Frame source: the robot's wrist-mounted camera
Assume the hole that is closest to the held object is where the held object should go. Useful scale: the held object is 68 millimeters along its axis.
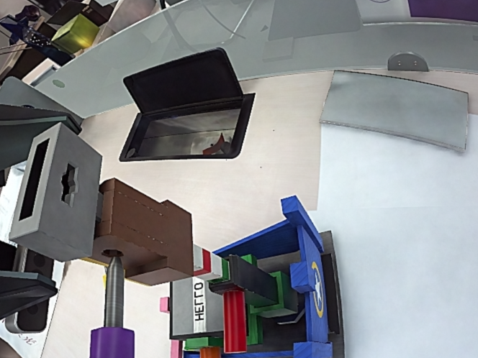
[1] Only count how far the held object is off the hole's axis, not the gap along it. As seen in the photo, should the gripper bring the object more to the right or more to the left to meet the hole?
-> It should bring it more to the left.

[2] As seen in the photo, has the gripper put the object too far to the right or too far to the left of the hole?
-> It has put it too far to the right.

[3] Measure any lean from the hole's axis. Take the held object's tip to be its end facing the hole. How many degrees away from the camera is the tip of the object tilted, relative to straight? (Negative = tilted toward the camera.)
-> 9.0°

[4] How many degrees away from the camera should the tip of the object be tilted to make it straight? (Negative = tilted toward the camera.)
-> -9.0°
